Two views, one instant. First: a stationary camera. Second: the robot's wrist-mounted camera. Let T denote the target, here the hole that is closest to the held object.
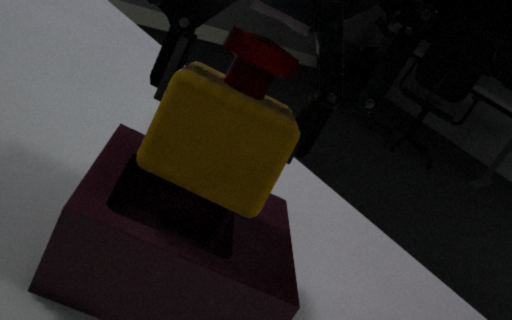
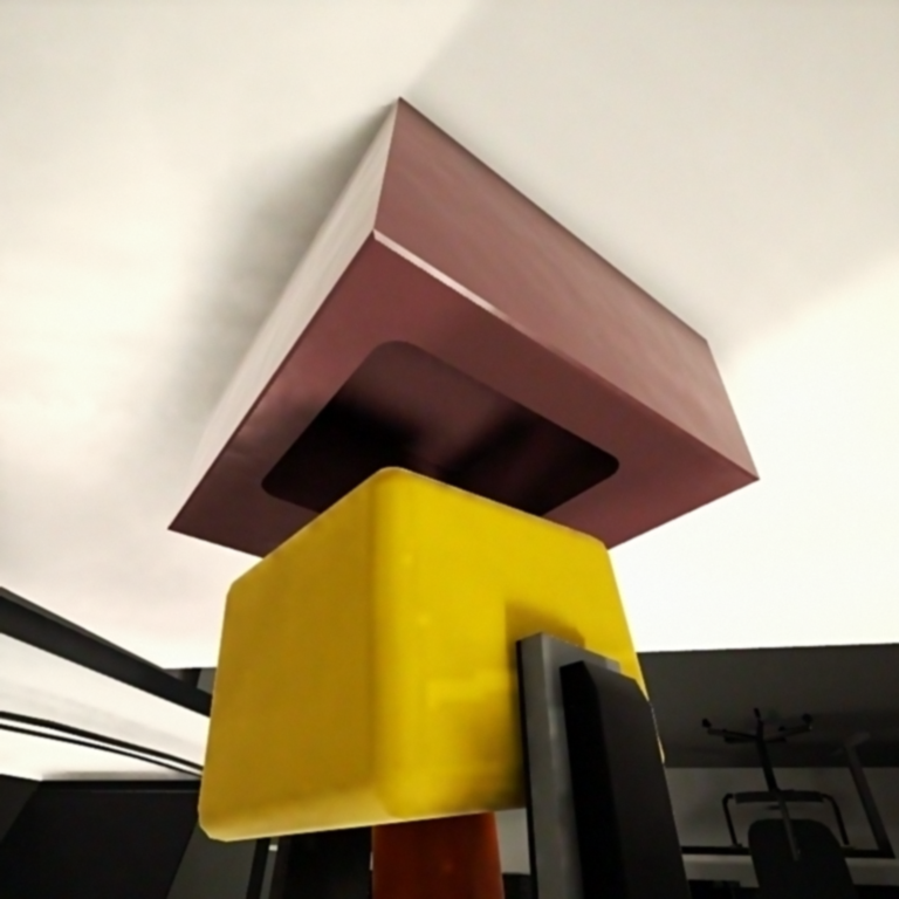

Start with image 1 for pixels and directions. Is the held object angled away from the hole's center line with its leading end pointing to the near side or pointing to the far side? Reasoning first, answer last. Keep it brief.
If it were straight, the held object would be seen about 65° from end-on
It's seen about 72° from end-on
Its rear end leans 72 - 65 = 7° to the far side, so its leading end points to the near side
Final answer: Near side

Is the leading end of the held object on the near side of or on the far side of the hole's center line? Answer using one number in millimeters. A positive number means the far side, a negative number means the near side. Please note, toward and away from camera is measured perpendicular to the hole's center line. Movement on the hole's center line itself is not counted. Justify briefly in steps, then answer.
Image 1: leading end at (200, 176), hole at (178, 202)
Image 2: leading end at (416, 555), hole at (433, 478)
Let g be the gap along the axis, d the offset away from image 1's camera, and s the offset to the right in image 1
s ≈ 4.6 mm
In image 1 it looks 18.6 mm out along the axis: 0.87 g + 0.49 d = 18.6
In image 2 it looks -3.2 mm across the axis (right is positive): 0.76 d - 0.64 s = -3.2
Solving: g = 21.6 mm, d = -0.3 mm
Final answer: -0.3

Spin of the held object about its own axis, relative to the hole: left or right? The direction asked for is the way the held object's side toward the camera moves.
Left

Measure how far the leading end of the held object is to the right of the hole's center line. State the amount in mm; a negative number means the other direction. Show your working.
Leading end at (200, 176), hole at (178, 202)
Gap along the axis ≈ 21.5 mm
Pushed straight in, it lands at (185, 205)
Its miss has a component of 7.9 px right
Scale that way ≈ 1.71 px/mm
Offset = 7.9 / 1.71 = 4.6 mm
Final answer: 4.6
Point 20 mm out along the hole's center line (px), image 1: (192, 174)
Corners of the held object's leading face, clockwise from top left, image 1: (158, 139), (252, 183), (251, 221), (134, 167)
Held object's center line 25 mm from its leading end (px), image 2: (423, 659)
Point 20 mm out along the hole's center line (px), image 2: (430, 544)
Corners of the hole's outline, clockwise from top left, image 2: (389, 330), (630, 465), (459, 563), (253, 489)
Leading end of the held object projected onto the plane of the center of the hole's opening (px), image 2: (421, 484)

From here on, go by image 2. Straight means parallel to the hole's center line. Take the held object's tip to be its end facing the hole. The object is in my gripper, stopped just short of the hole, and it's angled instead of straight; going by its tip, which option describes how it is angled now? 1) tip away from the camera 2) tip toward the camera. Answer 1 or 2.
2

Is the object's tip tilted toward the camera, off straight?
Yes.
